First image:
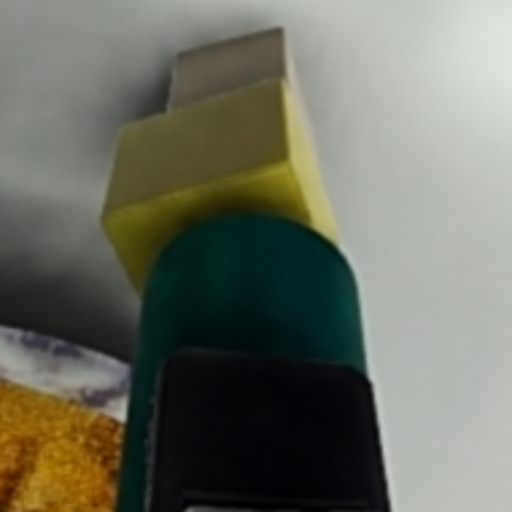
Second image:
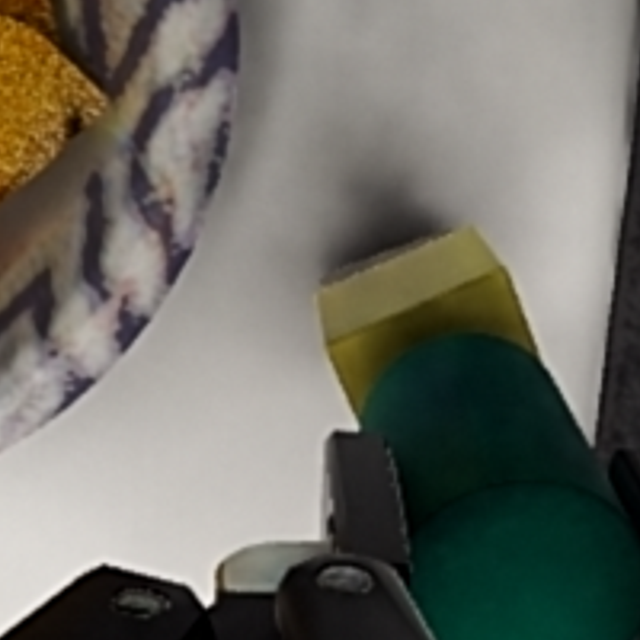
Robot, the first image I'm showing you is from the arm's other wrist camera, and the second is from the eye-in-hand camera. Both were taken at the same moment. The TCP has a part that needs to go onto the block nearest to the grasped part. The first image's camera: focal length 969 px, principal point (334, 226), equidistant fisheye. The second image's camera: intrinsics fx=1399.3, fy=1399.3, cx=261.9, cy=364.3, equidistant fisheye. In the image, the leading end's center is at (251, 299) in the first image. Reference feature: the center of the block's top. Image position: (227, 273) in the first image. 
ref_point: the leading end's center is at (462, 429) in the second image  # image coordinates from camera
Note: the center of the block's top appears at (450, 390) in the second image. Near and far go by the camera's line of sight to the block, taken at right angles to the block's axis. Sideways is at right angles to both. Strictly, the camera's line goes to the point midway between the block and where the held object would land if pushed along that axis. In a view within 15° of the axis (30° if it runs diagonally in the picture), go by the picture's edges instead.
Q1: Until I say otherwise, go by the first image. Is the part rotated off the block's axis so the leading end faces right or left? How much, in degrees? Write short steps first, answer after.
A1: Leading end at (251, 299)
10 mm back along its center line: (252, 347)
If it were straight, that would be at (251, 343)
The difference has a component of 1.2 px right
At about 7.51 px/mm, that's 1.2 / 7.51 = 0.2 mm
Its tail end leans asin(0.2 / 10) = 1° that way, so its leading end points left
Answer: left, 1°
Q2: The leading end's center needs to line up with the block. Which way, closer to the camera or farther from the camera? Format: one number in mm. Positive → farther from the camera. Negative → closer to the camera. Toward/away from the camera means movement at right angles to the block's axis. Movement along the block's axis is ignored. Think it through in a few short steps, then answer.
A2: The first image: leading end at (251, 299), block at (227, 273)
The second image: leading end at (462, 429), block at (450, 390)
Let g be the gap along the axis, d the offset away from the first image's camera, and s the offset to the right in the first image
s ≈ 3.6 mm
In the first image it looks 3.5 mm out along the axis: 0.57 g + 0.82 d - 0.02 s = 3.5
In the second image it looks 5.8 mm out along the axis: 0.37 g - 0.43 d + 0.82 s = 5.8
Solving: g = 7.1 mm, d = -0.6 mm
Answer: 0.6
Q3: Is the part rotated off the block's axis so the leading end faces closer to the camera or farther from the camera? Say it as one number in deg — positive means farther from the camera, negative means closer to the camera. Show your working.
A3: If it were straight, the part would be seen about 36° from end-on
It's seen about 40° from end-on
Its tail end leans 40 - 36 = 4° farther from the camera, so its leading end points closer to the camera
Answer: -4
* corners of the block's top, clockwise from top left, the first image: (96, 218), (294, 161), (350, 323), (170, 369)
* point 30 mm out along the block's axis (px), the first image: (222, 413)
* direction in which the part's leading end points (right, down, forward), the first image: [-0.08, -0.59, 0.81]
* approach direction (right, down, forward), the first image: [-0.07, -0.53, 0.84]
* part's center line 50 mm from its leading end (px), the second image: (514, 591)
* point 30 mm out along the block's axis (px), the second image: (491, 465)
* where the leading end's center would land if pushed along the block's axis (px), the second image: (453, 412)
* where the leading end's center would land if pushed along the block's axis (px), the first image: (251, 270)
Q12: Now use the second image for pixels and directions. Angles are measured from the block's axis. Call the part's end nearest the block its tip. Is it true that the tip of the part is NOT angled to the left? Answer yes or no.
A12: yes
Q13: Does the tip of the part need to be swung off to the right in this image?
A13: No.
